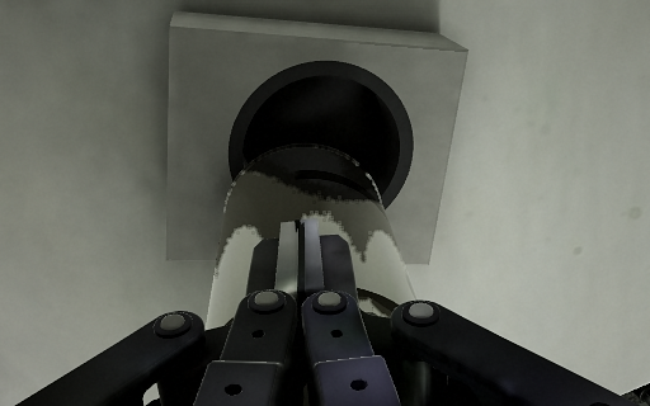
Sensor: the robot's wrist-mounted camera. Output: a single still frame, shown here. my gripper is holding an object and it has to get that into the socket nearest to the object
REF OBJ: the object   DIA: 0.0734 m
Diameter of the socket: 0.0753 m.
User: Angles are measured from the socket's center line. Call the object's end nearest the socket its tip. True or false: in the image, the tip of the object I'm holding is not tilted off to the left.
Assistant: True

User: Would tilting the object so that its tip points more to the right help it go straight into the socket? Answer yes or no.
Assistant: no

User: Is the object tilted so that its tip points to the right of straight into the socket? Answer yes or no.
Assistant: yes

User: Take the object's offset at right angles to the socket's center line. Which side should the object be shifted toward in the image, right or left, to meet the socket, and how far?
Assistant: Right, 19.0 mm

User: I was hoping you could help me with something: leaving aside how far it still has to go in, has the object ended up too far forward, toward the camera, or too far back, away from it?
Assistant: back

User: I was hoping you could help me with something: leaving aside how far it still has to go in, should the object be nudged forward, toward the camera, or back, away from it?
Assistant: forward

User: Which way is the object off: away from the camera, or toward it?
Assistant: away

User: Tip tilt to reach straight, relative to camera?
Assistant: 2° toward the camera.

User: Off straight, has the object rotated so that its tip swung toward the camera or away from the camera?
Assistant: Away from the camera

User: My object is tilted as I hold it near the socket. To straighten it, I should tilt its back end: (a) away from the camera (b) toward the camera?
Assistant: a
